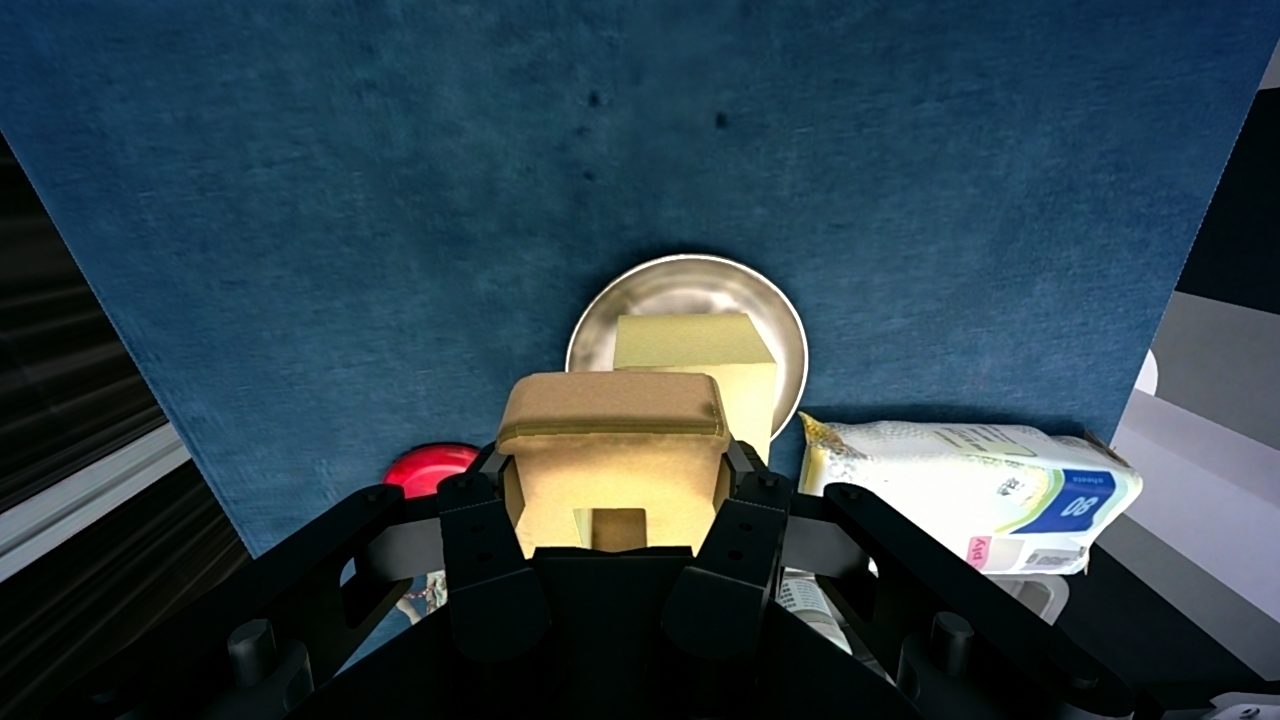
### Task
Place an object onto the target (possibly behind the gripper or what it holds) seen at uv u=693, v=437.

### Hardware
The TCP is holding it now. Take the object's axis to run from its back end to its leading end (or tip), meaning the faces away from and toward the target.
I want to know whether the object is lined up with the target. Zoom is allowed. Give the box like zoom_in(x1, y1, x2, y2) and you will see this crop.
zoom_in(280, 180, 820, 720)
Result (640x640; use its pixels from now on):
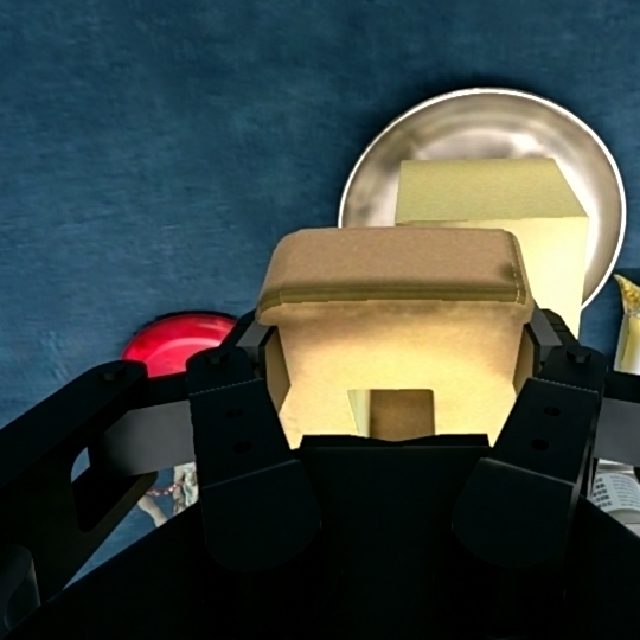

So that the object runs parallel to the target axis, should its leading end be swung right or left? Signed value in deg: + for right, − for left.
-1

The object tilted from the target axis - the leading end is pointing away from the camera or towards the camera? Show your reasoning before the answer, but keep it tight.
Leading end at (399, 345)
30 mm back along its center line: (397, 426)
If it were straight, that would be at (396, 411)
The difference has a component of 17.3 px away from the camera
At about 2.59 px/mm, that's 17.3 / 2.59 = 6.7 mm
Its back end leans asin(6.7 / 30) = 13° that way, so its leading end points towards the camera
Answer: towards

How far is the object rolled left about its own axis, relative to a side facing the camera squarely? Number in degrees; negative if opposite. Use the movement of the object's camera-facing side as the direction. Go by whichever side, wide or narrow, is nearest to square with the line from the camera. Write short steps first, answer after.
Across its leading end, its midline runs from (298, 346) to (498, 345)
Square to the camera, that would run from (298, 344) to (498, 347)
So it's rolled about 2° left
Answer: 2

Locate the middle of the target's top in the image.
(490, 305)

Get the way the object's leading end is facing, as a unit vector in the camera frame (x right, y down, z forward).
[-0.02, -0.60, 0.80]

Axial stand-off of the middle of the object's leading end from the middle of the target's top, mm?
20.1 mm

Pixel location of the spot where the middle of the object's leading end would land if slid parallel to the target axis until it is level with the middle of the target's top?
(400, 312)

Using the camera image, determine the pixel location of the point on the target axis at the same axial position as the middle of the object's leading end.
(497, 338)

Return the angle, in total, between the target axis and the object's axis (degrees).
13°
